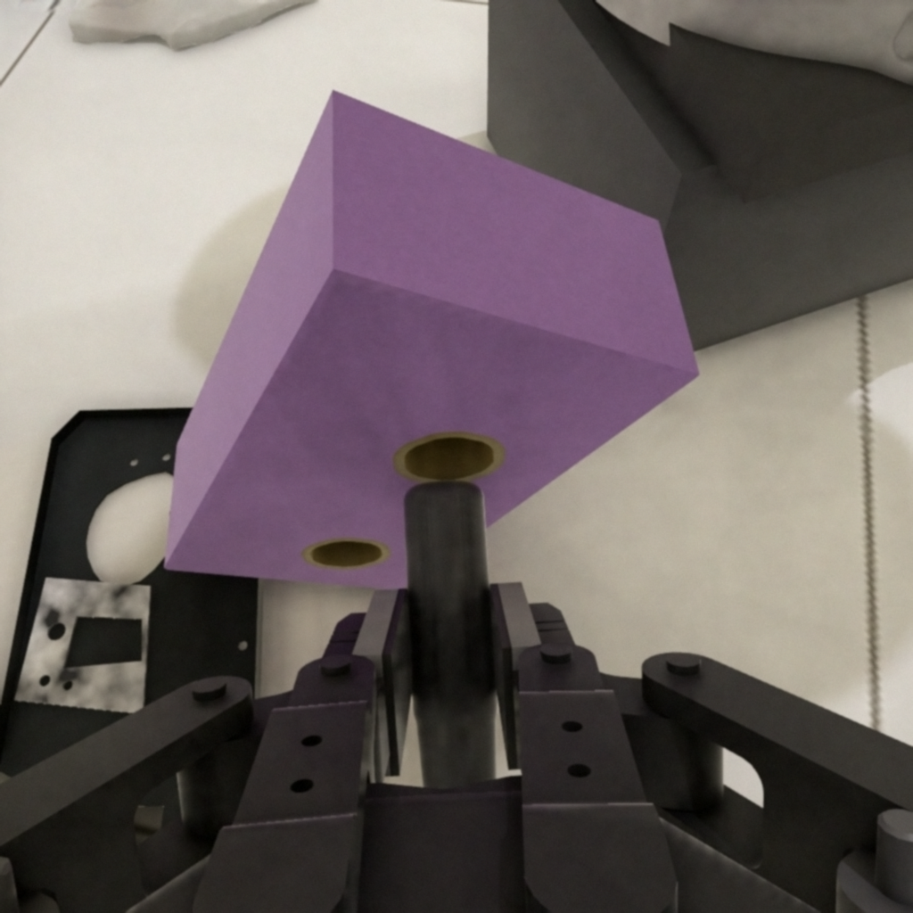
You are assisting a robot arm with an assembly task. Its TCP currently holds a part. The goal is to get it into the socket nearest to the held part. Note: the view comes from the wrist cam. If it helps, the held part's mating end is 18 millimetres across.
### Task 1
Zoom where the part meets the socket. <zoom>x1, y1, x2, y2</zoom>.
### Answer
<zoom>180, 360, 610, 790</zoom>
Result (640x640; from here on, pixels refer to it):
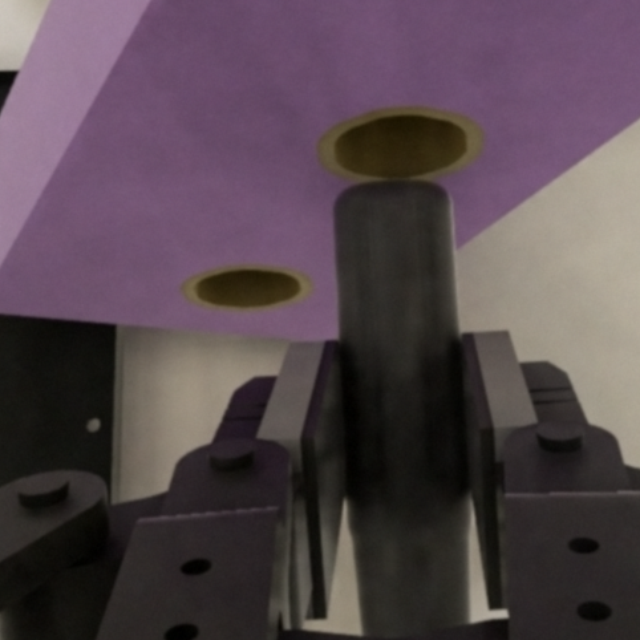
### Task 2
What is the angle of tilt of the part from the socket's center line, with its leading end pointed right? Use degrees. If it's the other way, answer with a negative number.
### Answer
1.2
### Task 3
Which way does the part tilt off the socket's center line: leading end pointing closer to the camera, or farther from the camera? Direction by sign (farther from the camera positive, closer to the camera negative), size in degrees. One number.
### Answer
-18.6
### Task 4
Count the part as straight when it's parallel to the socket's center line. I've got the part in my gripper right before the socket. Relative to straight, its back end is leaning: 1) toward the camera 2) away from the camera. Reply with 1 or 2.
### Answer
2
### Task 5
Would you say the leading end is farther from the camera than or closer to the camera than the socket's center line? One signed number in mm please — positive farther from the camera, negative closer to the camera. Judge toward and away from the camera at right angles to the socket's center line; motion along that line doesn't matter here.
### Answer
0
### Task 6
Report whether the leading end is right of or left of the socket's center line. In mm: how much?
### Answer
left, 2 mm
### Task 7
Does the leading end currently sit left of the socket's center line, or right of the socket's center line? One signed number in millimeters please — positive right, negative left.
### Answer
-2
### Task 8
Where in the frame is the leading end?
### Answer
[390, 183]
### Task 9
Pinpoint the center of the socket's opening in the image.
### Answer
[400, 148]
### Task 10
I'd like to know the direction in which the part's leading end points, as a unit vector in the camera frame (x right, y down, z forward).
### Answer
[-0.06, -0.99, 0.15]
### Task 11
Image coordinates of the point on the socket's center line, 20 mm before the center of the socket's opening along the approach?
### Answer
[410, 273]
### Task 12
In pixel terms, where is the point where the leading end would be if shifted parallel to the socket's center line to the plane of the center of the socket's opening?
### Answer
[388, 149]
